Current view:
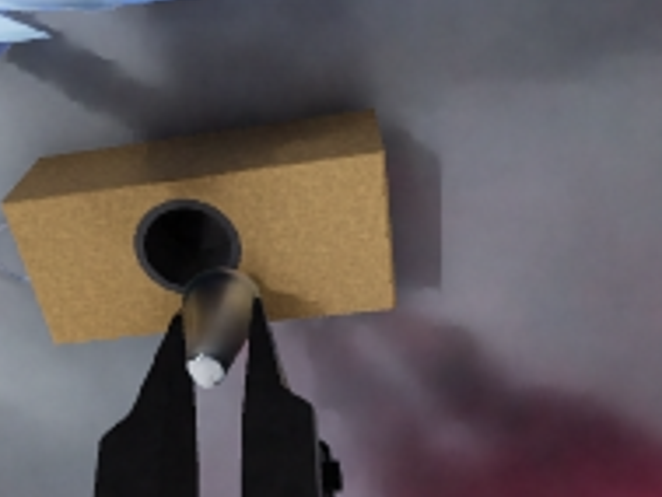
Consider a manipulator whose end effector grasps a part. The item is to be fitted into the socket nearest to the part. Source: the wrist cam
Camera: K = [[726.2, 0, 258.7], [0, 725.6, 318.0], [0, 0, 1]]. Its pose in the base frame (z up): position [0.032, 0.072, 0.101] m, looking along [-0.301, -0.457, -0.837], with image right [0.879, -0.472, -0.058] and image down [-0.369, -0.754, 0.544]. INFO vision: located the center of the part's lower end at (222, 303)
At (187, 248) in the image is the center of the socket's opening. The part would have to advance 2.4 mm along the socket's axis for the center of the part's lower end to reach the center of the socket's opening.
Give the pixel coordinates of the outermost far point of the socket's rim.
(179, 285)
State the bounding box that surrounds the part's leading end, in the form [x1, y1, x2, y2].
[182, 266, 262, 338]
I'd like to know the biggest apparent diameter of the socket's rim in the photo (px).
89 px
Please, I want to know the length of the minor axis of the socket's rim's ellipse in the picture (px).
77 px
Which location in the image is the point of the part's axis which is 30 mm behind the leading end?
(205, 374)
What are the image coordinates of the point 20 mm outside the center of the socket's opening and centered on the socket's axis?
(173, 295)
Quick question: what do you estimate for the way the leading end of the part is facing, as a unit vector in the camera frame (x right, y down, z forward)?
[0.07, -0.47, 0.88]
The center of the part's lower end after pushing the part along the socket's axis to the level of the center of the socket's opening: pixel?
(223, 298)
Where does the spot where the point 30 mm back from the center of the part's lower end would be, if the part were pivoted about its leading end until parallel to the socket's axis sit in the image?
(206, 386)
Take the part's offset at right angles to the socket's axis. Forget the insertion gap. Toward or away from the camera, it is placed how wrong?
Too far away from the camera
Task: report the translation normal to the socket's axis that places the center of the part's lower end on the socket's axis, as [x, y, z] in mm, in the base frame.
[-0.8, 14.5, 0.0]
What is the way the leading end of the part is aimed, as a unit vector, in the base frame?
[-0.03, -0.08, -1.00]
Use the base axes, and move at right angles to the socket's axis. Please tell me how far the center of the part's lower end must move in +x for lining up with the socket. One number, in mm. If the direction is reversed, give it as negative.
-0.8
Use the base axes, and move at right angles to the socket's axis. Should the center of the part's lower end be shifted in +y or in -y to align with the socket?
+y
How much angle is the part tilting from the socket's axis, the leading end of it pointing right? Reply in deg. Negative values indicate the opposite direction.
2
